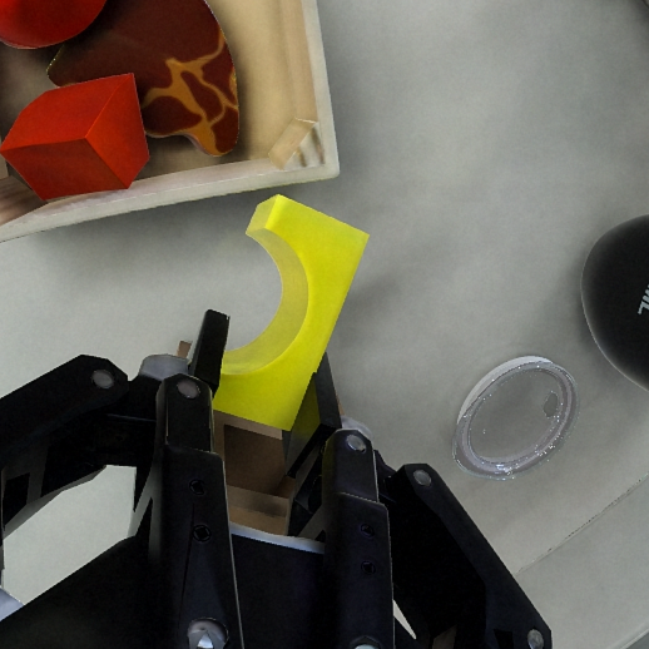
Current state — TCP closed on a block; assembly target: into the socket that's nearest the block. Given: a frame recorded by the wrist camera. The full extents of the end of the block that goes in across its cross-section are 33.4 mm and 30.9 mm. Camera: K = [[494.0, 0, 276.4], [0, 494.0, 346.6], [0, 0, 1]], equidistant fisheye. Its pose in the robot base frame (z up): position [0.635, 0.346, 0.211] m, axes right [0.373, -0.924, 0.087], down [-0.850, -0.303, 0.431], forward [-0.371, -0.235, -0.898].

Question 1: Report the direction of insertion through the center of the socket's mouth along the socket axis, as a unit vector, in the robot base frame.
[-1.00, 0.01, 0.00]
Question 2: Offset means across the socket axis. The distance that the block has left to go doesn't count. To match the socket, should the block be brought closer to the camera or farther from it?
Farther
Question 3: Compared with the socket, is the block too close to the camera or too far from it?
Too close
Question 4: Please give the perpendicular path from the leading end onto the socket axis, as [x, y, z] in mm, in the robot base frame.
[-0.1, -18.1, -4.7]
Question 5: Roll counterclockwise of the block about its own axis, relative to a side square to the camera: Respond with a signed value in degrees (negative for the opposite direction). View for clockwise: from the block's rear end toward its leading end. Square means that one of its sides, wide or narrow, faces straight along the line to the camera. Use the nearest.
14.0
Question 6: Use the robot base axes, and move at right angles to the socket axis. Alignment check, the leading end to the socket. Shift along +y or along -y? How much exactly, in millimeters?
-y, 18.1 mm
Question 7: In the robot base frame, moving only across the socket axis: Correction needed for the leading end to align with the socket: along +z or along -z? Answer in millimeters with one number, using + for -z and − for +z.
4.7
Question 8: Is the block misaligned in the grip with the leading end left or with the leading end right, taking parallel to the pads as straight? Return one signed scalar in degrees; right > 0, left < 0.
-0.4
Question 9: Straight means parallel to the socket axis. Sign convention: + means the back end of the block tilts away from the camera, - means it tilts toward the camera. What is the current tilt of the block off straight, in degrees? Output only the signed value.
+17.1
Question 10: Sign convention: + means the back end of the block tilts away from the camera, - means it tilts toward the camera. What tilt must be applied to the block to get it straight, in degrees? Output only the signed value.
-17.1
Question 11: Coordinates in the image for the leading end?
(240, 404)
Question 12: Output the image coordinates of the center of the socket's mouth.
(266, 462)
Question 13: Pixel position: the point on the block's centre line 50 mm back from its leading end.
(299, 253)
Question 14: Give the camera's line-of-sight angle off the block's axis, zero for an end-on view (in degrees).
77.7°
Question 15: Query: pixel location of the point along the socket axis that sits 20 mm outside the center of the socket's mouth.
(289, 418)
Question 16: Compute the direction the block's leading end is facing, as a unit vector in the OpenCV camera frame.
[-0.37, 0.93, 0.08]
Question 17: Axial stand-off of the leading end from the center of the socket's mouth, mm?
22.3 mm
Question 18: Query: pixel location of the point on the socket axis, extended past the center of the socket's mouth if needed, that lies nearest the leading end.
(291, 412)
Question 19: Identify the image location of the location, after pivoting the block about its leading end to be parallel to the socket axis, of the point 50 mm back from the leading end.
(304, 258)
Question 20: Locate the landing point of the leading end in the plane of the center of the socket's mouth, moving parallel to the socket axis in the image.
(217, 457)
